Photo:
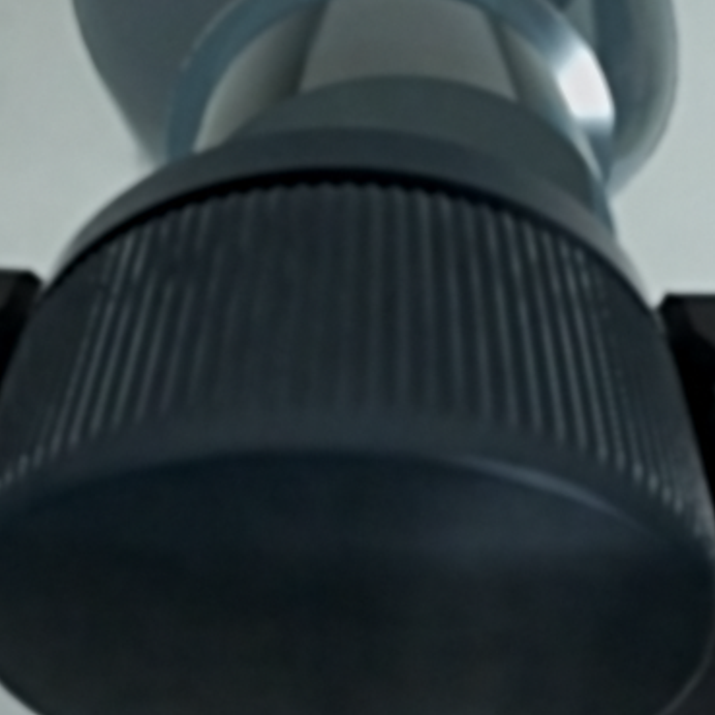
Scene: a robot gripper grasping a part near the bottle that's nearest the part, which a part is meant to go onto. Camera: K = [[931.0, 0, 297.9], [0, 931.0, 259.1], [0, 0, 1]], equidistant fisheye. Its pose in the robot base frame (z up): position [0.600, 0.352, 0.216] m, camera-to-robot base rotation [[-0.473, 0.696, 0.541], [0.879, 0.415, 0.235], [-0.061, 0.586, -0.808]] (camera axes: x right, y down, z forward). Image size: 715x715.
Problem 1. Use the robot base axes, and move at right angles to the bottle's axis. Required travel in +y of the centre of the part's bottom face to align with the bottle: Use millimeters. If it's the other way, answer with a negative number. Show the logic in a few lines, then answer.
Move right ≈ 3.3 mm, along [-0.52, 0.86, 0.00]
Move away from the camera ≈ 0.1 mm, along [0.86, 0.52, 0.00]
y: 3.3 × 0.86 + 0.1 × 0.52 = 2.9 mm
So: 2.9

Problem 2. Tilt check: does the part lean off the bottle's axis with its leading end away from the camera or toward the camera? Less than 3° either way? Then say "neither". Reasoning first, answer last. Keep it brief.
If it were straight, the part would be seen about 45° from end-on
It's seen about 47° from end-on
Its rear end leans 47 - 45 = 2° away from the camera, so its leading end points toward the camera
So: neither

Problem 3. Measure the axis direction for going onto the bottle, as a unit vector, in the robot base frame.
[0.00, 0.00, -1.00]

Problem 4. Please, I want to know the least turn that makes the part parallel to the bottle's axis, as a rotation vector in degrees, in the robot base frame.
[1, -2, 0]

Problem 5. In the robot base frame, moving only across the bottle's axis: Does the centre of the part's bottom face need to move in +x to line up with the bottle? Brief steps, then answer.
Move right ≈ 3.3 mm, along [-0.52, 0.86, 0.00]
Move away from the camera ≈ 0.1 mm, along [0.86, 0.52, 0.00]
x: 3.3 × -0.52 + 0.1 × 0.86 = -1.6 mm
So: no

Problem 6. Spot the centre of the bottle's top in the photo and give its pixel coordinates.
[395, 284]

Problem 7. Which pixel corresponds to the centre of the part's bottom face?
[344, 407]

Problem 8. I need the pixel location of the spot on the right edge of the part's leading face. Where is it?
[655, 403]

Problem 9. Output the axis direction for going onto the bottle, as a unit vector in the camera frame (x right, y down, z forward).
[0.06, -0.59, 0.81]

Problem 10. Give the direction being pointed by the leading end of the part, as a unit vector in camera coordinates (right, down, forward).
[0.06, -0.62, 0.78]

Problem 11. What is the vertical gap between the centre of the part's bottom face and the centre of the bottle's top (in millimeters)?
12.4

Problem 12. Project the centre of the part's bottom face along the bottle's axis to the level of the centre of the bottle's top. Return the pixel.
[348, 284]
